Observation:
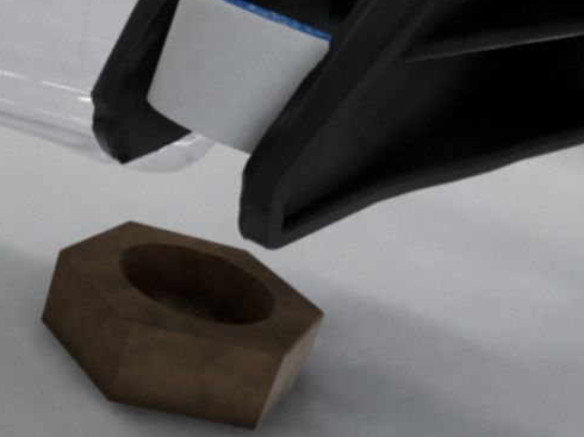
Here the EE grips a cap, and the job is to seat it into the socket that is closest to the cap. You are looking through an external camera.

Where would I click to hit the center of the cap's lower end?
x=235, y=129
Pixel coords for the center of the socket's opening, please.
x=198, y=281
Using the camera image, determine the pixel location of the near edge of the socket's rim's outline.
x=187, y=315
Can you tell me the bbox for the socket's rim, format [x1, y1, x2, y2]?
[118, 243, 275, 324]
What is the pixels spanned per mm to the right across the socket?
5.2
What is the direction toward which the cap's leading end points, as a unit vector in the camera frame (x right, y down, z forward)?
[-0.35, 0.88, 0.33]
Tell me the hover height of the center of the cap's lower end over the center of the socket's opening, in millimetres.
34
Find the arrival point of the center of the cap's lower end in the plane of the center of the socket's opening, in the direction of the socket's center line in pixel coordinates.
x=175, y=312
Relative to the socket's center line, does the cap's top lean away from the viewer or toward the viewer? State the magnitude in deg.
3 degrees away
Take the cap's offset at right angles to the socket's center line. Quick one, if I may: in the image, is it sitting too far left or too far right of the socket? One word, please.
left
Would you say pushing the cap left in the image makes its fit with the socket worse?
Yes
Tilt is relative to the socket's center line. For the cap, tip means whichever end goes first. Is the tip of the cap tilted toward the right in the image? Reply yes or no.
no
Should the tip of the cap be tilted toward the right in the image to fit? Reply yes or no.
yes
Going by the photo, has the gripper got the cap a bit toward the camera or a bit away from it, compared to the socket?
A bit toward the camera, 16 mm.
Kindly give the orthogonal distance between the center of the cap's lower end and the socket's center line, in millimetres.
17
